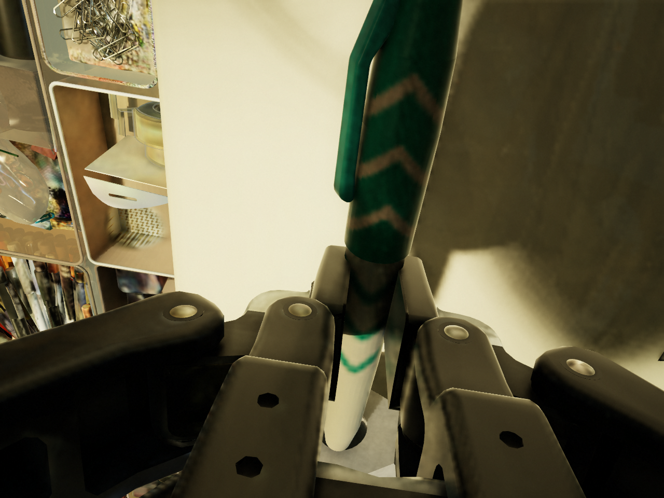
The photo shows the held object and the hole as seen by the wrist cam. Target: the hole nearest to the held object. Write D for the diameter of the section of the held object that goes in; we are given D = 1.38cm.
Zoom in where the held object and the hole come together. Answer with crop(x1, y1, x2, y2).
crop(240, 308, 430, 498)
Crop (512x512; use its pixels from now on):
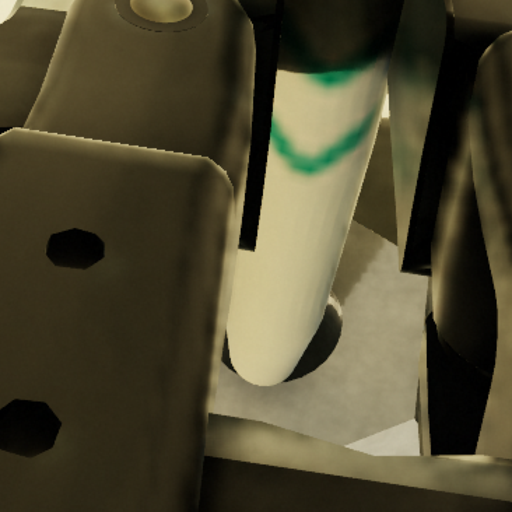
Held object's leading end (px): (262, 355)
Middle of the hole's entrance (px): (275, 322)
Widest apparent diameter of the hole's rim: 133 px
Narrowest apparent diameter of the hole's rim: 115 px
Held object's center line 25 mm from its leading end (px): (287, 235)
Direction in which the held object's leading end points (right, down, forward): [-0.10, 0.80, 0.59]
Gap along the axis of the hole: 2.3 mm
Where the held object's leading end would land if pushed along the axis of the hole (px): (264, 366)
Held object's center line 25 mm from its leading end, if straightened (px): (239, 225)

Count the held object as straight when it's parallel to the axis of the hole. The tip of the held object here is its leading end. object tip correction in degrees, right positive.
12

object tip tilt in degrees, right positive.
-12

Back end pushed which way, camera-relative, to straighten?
Away from the camera.

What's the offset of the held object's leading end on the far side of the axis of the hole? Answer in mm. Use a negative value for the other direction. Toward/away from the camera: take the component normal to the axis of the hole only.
-6.2
